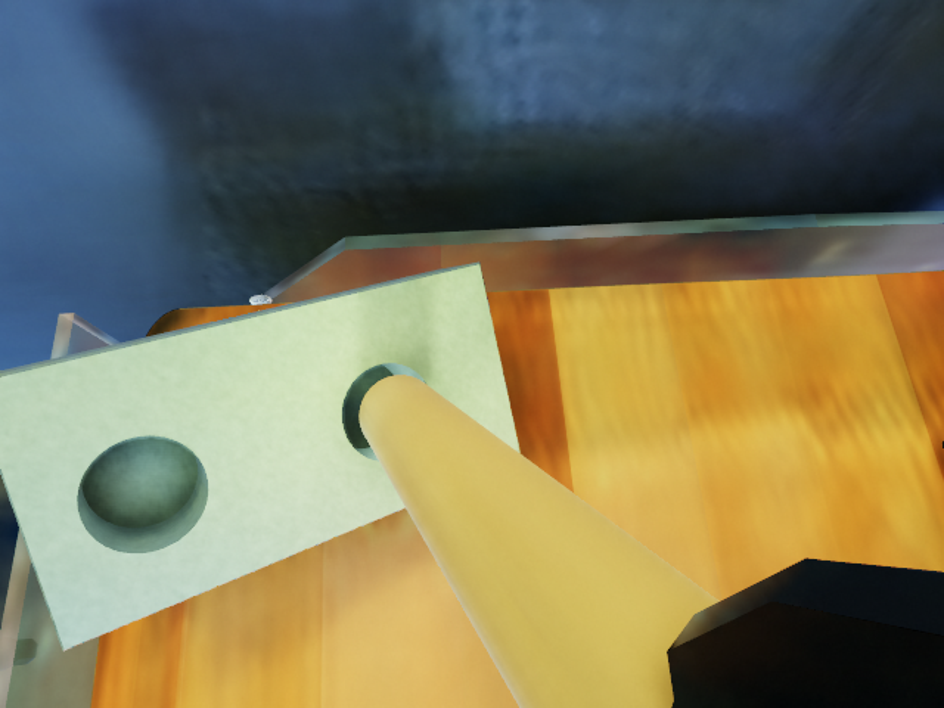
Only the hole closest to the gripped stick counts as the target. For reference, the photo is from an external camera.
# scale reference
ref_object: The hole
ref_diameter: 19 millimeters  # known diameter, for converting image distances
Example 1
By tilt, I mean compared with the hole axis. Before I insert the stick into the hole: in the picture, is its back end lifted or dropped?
Dropped

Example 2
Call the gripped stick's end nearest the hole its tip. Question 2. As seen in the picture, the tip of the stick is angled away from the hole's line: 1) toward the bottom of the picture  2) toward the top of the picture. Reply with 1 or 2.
2

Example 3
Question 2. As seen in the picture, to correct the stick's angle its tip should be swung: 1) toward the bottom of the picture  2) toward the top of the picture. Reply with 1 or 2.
1

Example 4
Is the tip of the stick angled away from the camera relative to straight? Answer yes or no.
yes
